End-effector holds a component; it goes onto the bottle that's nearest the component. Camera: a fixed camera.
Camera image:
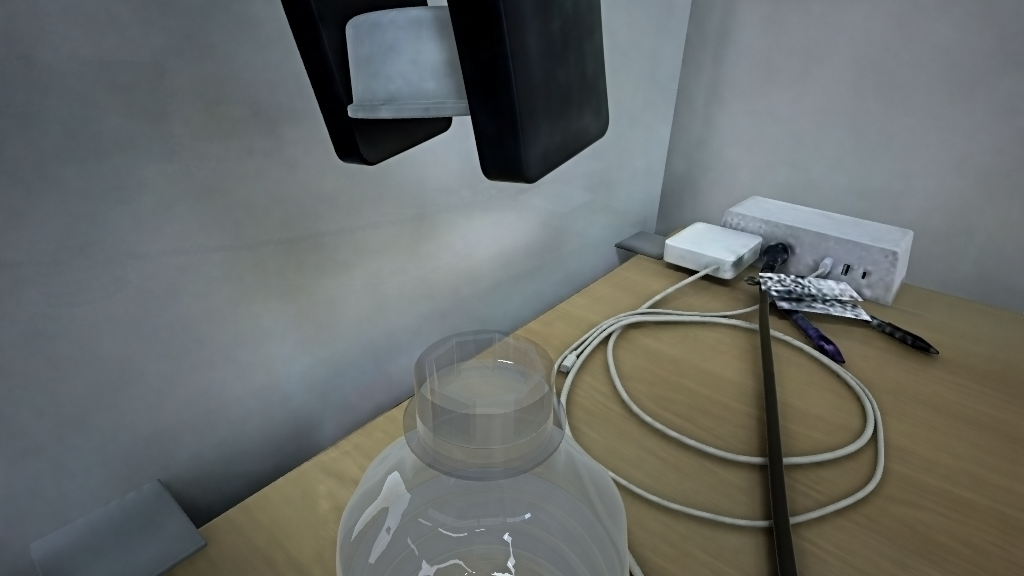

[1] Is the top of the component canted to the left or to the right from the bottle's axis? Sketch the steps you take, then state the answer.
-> Bottom at [451, 111]
10 mm back along its center line: [445, 36]
If it were straight, that would be at [448, 35]
The difference has a component of 3.6 px to the left
At about 7.29 px/mm, that's 3.6 / 7.29 = 0.5 mm
Its top leans asin(0.5 / 10) = 3° that way, so its bottom points to the right
Answer: Left
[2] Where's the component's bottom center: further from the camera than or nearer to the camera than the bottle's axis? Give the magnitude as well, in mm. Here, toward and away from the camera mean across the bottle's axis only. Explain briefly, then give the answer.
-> Bottom at [451, 111], bottle at [484, 365]
Gap along the axis ≈ 42.9 mm
Pushed straight on, it lands at [458, 354]
Its miss has a component of 11.3 px further from the camera
Scale that way ≈ 3.22 px/mm
Offset = 11.3 / 3.22 = 3.5 mm
Answer: Further, 3.5 mm
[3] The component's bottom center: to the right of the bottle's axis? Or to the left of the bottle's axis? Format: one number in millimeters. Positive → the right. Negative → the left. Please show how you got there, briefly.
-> Bottom at [451, 111], bottle at [484, 365]
Gap along the axis ≈ 42.9 mm
Pushed straight on, it lands at [458, 354]
Its miss has a component of 26.0 px to the left
Scale that way ≈ 5.52 px/mm
Offset = 26.0 / 5.52 = 4.7 mm
Answer: -4.7
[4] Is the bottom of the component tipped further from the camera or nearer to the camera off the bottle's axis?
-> Nearer
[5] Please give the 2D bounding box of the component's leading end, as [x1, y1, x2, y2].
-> [348, 106, 549, 118]
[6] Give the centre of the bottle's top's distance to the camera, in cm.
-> 9.4 cm
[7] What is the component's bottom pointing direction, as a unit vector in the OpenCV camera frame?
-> [0.04, 0.93, 0.36]
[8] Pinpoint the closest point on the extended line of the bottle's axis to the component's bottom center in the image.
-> [484, 116]
